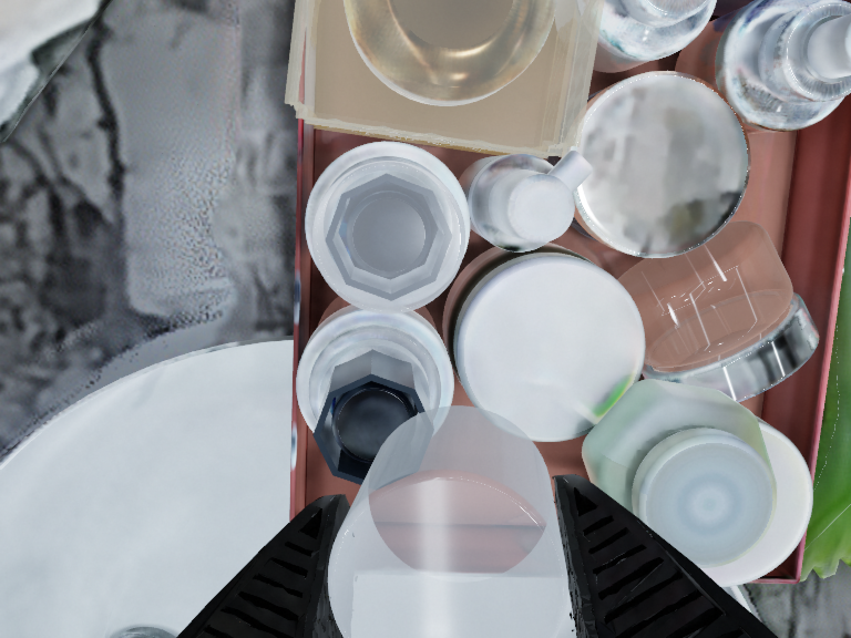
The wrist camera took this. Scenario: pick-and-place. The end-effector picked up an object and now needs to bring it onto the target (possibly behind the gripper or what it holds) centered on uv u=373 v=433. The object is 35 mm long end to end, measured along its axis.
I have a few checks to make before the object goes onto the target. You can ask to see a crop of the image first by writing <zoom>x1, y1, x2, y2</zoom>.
<zoom>240, 168, 710, 638</zoom>
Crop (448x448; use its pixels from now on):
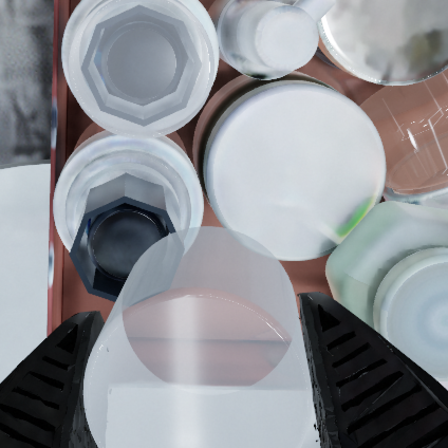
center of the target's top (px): (127, 252)
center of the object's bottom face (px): (208, 311)
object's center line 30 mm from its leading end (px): (198, 384)
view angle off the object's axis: 20°
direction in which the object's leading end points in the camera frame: [0.09, -0.13, 0.99]
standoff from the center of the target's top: 37.4 mm
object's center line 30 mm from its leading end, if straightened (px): (227, 393)
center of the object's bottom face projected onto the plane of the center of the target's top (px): (193, 247)
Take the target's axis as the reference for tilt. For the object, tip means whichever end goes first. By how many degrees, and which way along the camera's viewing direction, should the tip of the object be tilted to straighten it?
3° toward the camera
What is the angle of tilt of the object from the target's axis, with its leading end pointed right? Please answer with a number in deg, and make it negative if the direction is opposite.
8
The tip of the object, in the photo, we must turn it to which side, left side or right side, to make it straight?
left
